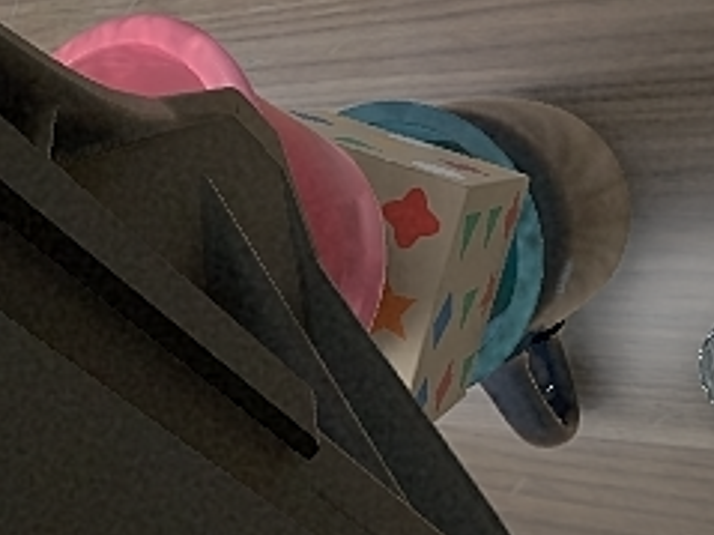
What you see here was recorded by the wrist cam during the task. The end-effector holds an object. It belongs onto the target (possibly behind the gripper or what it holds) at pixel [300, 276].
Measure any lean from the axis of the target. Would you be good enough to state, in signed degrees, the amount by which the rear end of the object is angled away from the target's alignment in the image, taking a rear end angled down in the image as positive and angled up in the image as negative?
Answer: -18°

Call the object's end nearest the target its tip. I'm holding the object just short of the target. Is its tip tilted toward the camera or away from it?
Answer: Toward the camera.

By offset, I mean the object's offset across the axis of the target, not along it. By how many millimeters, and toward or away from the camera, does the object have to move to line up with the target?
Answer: 2 mm away from the camera.

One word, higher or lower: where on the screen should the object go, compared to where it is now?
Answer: lower

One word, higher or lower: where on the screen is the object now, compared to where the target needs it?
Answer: higher
